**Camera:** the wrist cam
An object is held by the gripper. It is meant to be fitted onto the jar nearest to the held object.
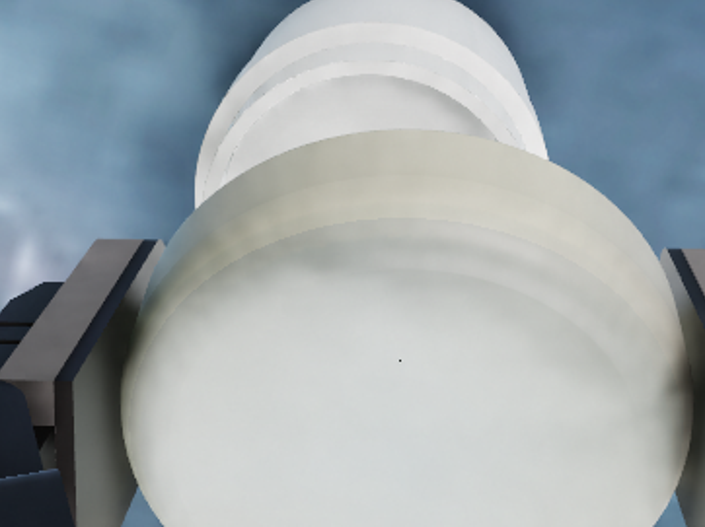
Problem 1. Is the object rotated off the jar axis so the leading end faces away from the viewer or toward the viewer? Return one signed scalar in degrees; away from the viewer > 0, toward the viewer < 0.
-16.4
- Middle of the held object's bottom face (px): [409, 354]
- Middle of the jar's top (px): [369, 224]
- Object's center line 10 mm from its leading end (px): [407, 426]
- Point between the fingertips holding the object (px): [411, 339]
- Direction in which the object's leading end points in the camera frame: [0.00, -0.43, 0.90]
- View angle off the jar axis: 19.9°
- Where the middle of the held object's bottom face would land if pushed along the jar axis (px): [416, 225]
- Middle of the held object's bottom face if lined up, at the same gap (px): [351, 353]
